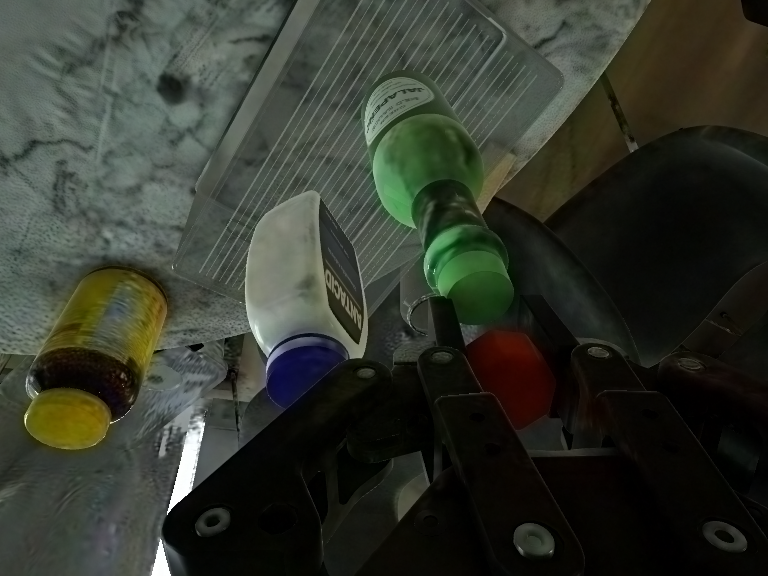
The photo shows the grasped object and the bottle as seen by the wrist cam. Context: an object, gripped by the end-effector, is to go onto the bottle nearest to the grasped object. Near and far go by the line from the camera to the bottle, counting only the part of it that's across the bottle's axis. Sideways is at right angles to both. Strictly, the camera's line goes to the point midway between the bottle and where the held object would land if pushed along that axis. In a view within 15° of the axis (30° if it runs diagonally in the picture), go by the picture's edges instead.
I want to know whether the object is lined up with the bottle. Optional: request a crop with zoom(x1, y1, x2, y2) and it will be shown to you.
zoom(380, 200, 580, 400)
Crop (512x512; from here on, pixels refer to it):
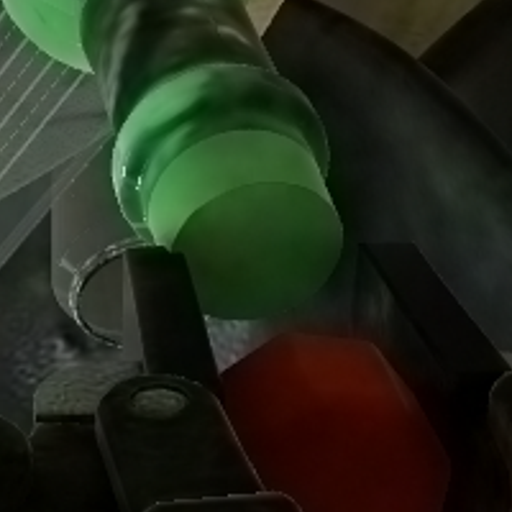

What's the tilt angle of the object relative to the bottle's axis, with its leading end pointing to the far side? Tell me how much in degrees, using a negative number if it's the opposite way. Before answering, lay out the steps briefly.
Leading end at (307, 429)
10 mm back along its center line: (328, 482)
If it were straight, that would be at (335, 499)
The difference has a component of 16.4 px to the near side
At about 6.27 px/mm, that's 16.4 / 6.27 = 2.6 mm
Its tail end leans asin(2.6 / 10) = 15° that way, so its leading end points to the far side
Answer: 15

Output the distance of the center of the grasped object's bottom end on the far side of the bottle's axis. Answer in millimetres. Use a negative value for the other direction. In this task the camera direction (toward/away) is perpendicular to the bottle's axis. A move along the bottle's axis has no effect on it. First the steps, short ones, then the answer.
Leading end at (307, 429), bottle at (255, 254)
Gap along the axis ≈ 25.7 mm
Pushed straight on, it lands at (247, 280)
Its miss has a component of 20.8 px to the far side
Scale that way ≈ 6.06 px/mm
Offset = 20.8 / 6.06 = 3.4 mm
Answer: 3.4

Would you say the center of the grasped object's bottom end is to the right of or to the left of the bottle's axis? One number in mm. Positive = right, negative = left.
-2.1

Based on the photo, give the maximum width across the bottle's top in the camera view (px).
181

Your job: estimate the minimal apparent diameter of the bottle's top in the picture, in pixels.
134

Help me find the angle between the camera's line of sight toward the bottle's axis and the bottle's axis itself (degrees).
42

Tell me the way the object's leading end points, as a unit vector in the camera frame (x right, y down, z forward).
[-0.01, -0.39, 0.92]
